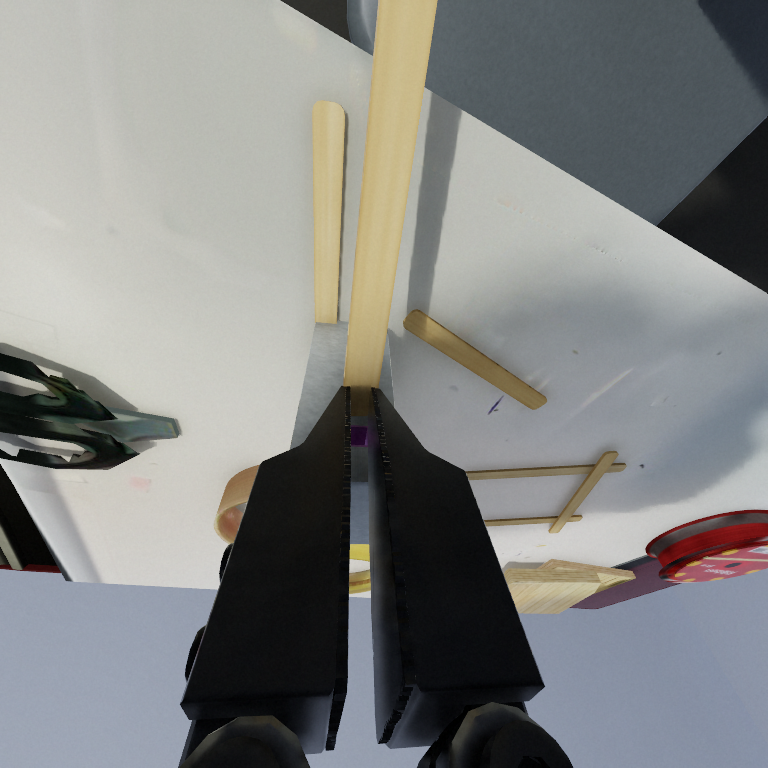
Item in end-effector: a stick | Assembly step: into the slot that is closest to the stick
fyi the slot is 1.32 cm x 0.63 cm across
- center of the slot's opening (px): [343, 435]
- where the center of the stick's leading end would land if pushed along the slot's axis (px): [354, 436]
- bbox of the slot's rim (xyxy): [318, 425, 367, 445]
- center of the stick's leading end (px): [357, 414]

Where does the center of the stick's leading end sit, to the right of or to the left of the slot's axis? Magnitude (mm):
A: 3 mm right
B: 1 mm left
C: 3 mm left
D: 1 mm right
A

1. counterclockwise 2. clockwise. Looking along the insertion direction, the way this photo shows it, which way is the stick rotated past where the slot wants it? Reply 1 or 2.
1

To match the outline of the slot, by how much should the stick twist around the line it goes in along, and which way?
Clockwise, 7°.
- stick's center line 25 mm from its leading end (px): [368, 321]

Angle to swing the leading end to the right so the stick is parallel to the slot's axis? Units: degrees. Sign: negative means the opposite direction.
0

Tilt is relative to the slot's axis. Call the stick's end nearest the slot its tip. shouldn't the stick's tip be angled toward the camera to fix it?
no

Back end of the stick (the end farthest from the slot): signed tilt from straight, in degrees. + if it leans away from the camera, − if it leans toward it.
14°

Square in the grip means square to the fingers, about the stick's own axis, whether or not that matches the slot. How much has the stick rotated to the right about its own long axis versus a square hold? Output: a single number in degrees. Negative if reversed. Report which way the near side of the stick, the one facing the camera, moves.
7
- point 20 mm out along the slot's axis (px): [348, 381]
